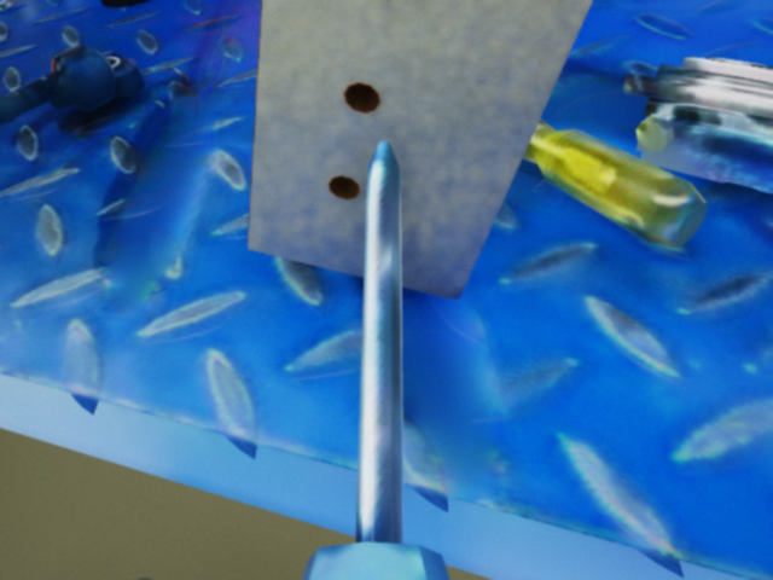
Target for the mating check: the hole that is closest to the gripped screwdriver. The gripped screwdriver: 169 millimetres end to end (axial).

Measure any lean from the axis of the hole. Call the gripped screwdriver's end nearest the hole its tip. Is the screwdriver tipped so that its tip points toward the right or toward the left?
Its tip points toward the left.
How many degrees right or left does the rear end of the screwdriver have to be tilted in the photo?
10° left.
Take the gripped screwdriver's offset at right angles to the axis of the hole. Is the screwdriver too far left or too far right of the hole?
right
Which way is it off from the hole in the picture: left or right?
Right
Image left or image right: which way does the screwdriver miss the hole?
Image right
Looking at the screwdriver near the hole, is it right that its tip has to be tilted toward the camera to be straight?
No
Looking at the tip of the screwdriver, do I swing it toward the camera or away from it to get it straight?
Away
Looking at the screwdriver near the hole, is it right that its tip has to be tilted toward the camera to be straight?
No
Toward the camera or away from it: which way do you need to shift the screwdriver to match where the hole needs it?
Away
